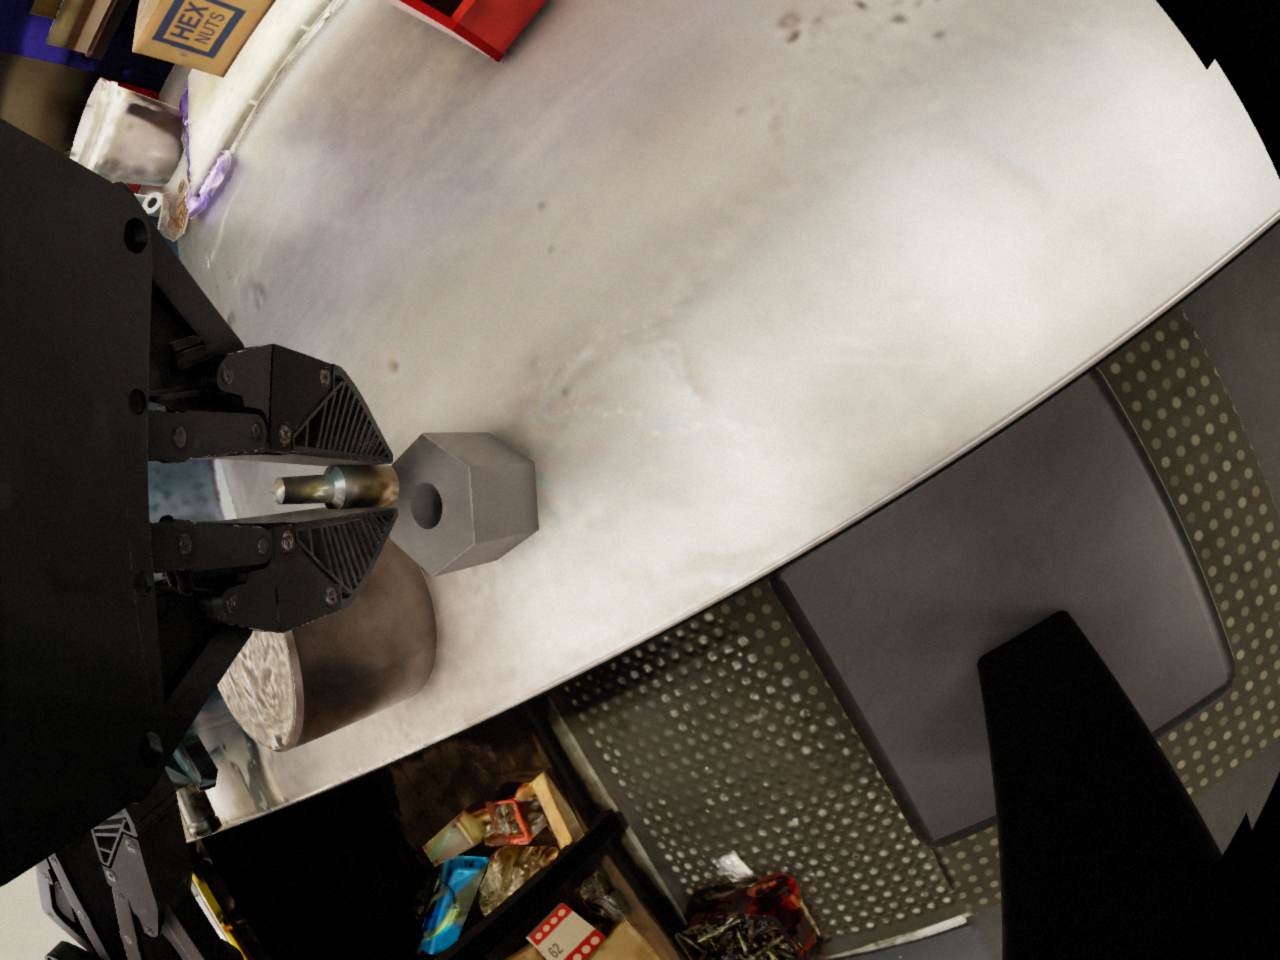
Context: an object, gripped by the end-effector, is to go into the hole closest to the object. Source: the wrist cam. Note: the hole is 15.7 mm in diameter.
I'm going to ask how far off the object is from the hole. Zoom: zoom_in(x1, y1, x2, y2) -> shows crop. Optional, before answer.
zoom_in(220, 350, 480, 610)
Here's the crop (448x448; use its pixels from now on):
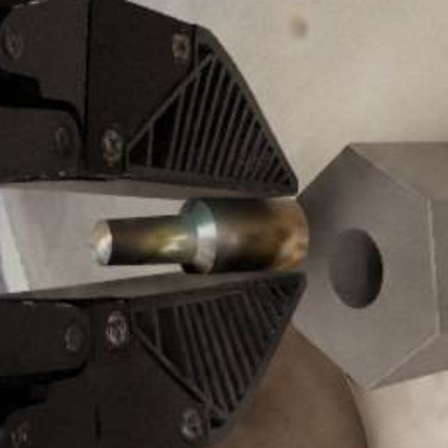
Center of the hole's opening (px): x=354, y=268
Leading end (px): x=285, y=234
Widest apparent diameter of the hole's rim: 82 px
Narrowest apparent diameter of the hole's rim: 54 px
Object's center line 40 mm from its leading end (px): x=109, y=242
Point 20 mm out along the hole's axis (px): x=275, y=279
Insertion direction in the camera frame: [0.45, -0.07, 0.89]

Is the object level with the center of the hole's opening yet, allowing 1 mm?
No
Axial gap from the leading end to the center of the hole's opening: 6.1 mm
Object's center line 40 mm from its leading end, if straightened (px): x=113, y=251
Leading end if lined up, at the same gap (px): x=331, y=271
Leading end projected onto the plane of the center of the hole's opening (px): x=308, y=232

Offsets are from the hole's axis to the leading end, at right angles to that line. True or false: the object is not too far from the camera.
False

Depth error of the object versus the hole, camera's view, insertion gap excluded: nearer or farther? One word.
farther

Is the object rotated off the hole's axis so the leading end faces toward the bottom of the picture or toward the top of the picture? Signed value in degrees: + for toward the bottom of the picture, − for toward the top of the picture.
2

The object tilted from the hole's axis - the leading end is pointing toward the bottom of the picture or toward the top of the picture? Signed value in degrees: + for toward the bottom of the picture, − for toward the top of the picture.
2
